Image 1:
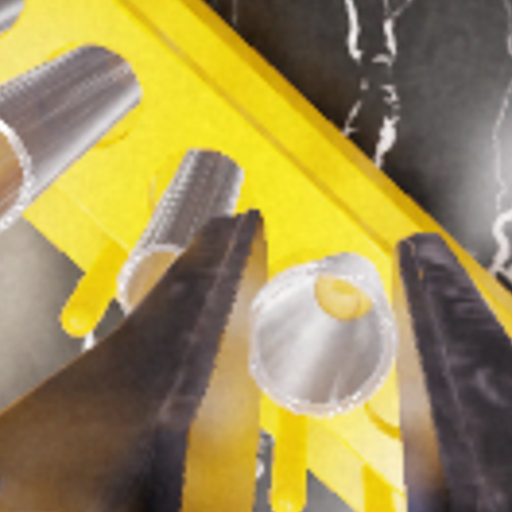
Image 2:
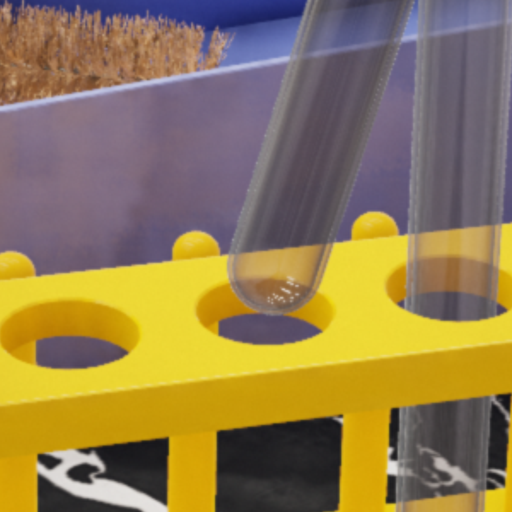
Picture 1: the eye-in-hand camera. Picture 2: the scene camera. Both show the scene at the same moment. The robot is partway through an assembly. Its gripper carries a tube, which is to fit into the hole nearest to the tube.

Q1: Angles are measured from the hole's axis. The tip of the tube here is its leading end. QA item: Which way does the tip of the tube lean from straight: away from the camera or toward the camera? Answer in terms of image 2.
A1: The tip leans 6° away from the camera.

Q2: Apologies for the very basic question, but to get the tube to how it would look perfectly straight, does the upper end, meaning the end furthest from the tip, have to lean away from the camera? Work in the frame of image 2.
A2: Yes

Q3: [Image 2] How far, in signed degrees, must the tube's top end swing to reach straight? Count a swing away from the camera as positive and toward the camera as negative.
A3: +6°

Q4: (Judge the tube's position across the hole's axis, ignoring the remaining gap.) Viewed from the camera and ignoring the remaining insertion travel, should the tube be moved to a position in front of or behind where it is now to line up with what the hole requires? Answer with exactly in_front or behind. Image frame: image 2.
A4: behind

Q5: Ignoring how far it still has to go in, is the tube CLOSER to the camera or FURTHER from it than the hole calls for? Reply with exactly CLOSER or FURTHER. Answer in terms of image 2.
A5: CLOSER

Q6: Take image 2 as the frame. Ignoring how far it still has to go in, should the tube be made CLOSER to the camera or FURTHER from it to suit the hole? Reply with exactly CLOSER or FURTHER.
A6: FURTHER

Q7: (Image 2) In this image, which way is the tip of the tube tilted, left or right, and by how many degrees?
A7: Left, 13 degrees
